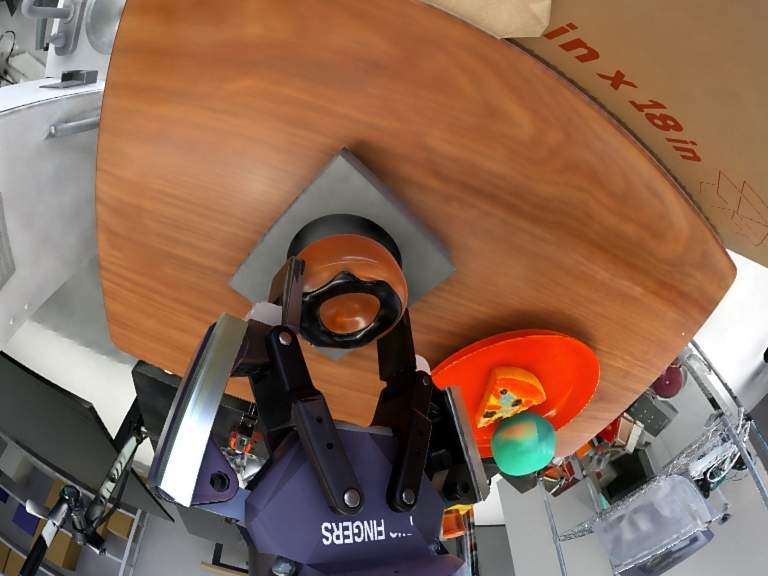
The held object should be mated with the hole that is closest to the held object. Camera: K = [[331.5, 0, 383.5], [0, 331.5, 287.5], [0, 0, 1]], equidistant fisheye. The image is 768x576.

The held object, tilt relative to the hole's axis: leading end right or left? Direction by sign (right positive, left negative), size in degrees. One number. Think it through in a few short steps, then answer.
Leading end at x=341, y=281
20 mm back along its center line: x=347, y=307
If it were straight, that would be at x=337, y=304
The difference has a component of 10.5 px right
At about 2.11 px/mm, that's 10.5 / 2.11 = 5.0 mm
Its tail end leans asin(5.0 / 20) = 14° that way, so its leading end points left
Answer: -14
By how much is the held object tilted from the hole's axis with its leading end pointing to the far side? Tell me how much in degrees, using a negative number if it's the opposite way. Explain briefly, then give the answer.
Leading end at x=341, y=281
20 mm back along its center line: x=347, y=307
If it were straight, that would be at x=337, y=304
The difference has a component of 1.9 px to the far side
At about 1.69 px/mm, that's 1.9 / 1.69 = 1.1 mm
Its tail end leans asin(1.1 / 20) = 3° that way, so its leading end points to the near side
Answer: -3
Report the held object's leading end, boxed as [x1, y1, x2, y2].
[286, 232, 395, 321]
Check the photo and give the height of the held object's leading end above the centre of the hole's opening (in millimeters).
13.1 mm
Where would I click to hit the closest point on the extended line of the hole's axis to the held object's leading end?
x=341, y=281
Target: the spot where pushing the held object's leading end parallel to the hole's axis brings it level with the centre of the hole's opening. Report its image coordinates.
x=343, y=268
